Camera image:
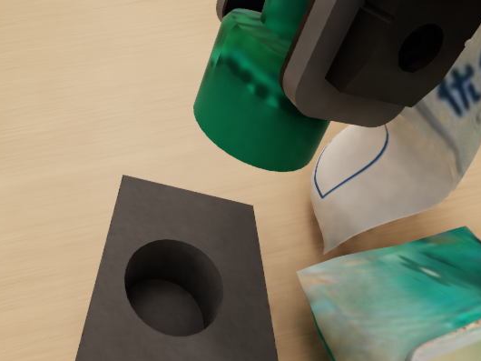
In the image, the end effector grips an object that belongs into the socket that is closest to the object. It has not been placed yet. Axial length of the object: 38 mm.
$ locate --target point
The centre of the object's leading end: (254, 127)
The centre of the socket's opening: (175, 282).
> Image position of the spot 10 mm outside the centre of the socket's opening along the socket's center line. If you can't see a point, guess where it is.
(183, 261)
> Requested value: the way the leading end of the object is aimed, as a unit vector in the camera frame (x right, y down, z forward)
[-0.27, 0.73, 0.62]
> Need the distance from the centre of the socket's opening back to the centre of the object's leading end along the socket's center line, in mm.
56.9
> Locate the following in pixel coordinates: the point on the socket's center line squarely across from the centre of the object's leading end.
(237, 124)
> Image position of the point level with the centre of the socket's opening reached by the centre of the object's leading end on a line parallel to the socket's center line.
(188, 283)
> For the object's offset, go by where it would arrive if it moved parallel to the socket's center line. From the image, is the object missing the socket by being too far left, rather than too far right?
No
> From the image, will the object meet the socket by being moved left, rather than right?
Yes
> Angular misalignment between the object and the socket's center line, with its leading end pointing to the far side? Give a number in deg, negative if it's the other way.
0
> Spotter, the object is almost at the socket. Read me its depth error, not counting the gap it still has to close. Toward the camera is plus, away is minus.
-1.7 mm
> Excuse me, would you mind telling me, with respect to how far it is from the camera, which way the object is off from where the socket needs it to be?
Too far from the camera
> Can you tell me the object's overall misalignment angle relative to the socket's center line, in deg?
0
